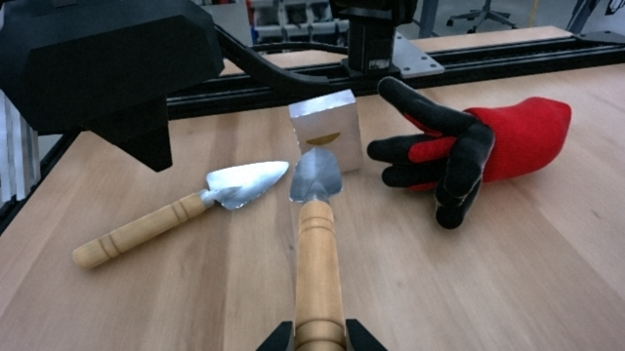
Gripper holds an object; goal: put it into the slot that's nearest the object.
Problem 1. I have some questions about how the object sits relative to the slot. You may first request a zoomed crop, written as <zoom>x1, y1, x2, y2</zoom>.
<zoom>230, 110, 380, 260</zoom>
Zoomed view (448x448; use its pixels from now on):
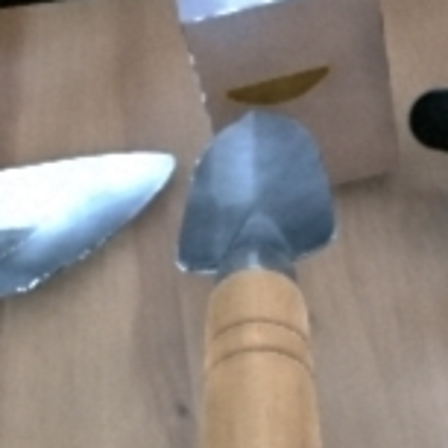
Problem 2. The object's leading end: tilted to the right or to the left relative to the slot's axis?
right
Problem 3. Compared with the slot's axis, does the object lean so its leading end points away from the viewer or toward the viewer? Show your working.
If it were straight, the object would be seen about 36° from end-on
It's seen about 25° from end-on
Its back end leans 36 - 25 = 11° toward the viewer, so its leading end points away from the viewer
Answer: away
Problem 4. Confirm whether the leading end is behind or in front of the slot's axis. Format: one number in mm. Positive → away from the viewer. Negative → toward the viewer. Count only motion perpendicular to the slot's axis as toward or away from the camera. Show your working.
Leading end at [254, 110], slot at [279, 90]
Gap along the axis ≈ 17.9 mm
Pushed straight in, it lands at [244, 71]
Its miss has a component of 27.4 px toward the viewer
Scale that way ≈ 3.09 px/mm
Offset = 27.4 / 3.09 = 8.9 mm
Answer: -8.9
